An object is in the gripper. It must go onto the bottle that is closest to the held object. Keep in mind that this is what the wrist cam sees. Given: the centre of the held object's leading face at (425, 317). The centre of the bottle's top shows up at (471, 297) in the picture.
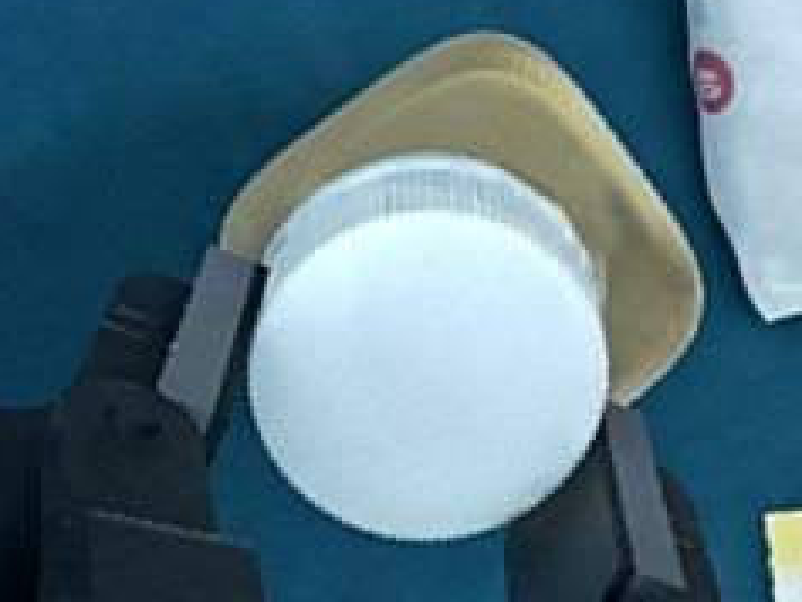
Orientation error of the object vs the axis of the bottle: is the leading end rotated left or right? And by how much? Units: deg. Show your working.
Leading end at (425, 317)
10 mm back along its center line: (427, 352)
If it were straight, that would be at (425, 327)
The difference has a component of 1.8 px right
At about 9.58 px/mm, that's 1.8 / 9.58 = 0.2 mm
Its tail end leans asin(0.2 / 10) = 1° that way, so its leading end points left
Final answer: left, 1 degree
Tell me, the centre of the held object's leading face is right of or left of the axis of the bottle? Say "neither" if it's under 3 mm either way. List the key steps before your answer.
Leading end at (425, 317), bottle at (471, 297)
Gap along the axis ≈ 10.7 mm
Pushed straight on, it lands at (425, 309)
Its miss has a component of 45.9 px left
Scale that way ≈ 8.56 px/mm
Offset = 45.9 / 8.56 = 5.4 mm
Final answer: left
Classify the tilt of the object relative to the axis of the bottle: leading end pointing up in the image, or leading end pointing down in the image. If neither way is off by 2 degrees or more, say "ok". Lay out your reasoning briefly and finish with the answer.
Leading end at (425, 317)
10 mm back along its center line: (427, 352)
If it were straight, that would be at (425, 327)
The difference has a component of 25.7 px down in the image
At about 9.55 px/mm, that's 25.7 / 9.55 = 2.7 mm
Its tail end leans asin(2.7 / 10) = 16° that way, so its leading end points up in the image
Final answer: up
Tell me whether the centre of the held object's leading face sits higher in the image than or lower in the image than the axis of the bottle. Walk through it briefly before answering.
Leading end at (425, 317), bottle at (471, 297)
Gap along the axis ≈ 10.7 mm
Pushed straight on, it lands at (425, 309)
Its miss has a component of 11.7 px down in the image
Scale that way ≈ 8.55 px/mm
Offset = 11.7 / 8.55 = 1.4 mm
Final answer: lower
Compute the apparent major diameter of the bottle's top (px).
275 px
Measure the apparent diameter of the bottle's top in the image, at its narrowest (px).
270 px
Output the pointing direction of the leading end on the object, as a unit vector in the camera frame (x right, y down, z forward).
[-0.06, -0.28, 0.96]
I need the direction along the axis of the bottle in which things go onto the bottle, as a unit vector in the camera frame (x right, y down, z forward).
[-0.05, -0.01, 1.00]
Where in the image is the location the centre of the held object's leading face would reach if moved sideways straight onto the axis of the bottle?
(474, 305)
